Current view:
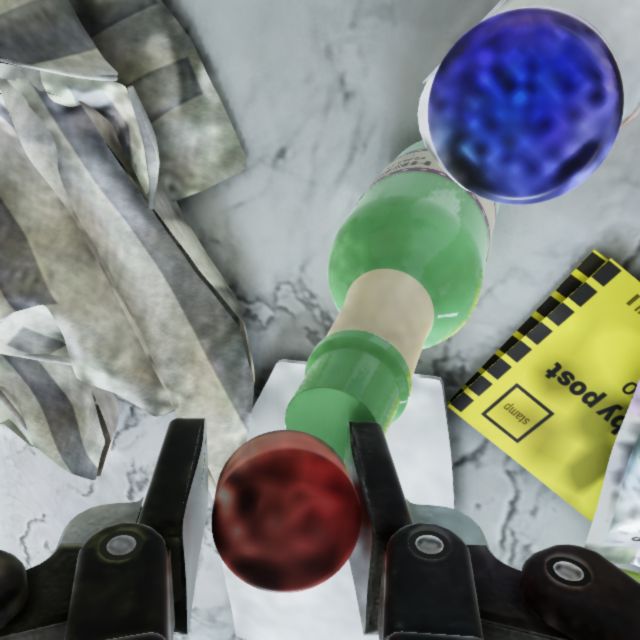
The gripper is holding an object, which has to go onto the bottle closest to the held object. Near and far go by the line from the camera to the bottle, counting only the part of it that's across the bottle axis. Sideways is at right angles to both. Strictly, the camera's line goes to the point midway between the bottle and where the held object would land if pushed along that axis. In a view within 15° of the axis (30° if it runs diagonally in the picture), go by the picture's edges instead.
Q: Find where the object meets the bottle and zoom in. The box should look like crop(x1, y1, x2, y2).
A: crop(160, 300, 470, 610)
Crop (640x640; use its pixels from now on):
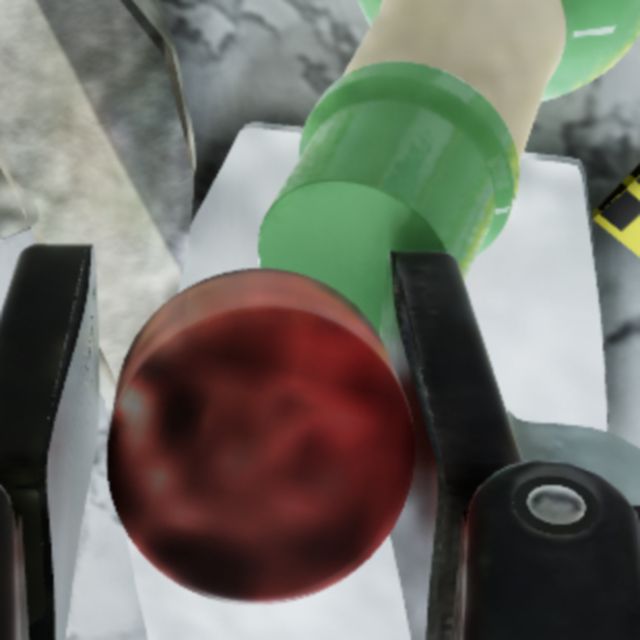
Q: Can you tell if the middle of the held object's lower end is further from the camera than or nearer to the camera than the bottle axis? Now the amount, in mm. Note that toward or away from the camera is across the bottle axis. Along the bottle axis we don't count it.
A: Nearer, 2.6 mm
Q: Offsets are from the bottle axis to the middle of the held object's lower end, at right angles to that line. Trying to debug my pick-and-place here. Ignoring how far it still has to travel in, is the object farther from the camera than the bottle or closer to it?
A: Closer
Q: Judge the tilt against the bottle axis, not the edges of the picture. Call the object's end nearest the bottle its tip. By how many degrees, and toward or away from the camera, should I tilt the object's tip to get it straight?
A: 30 degrees, toward the camera.
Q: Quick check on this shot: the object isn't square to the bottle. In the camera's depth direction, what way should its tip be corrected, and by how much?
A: Toward the camera, 30°
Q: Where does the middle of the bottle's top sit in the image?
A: [353, 270]
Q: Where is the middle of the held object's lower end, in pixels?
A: [256, 404]
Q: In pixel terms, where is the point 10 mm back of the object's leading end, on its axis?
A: [264, 450]
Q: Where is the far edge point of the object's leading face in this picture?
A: [205, 532]
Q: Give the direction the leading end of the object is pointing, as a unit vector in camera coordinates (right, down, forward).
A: [-0.11, -0.12, 0.99]
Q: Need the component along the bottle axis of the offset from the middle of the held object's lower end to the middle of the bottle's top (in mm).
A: 25.1 mm
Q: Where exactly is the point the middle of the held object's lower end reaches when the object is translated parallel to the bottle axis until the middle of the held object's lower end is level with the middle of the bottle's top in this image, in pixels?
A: [348, 244]
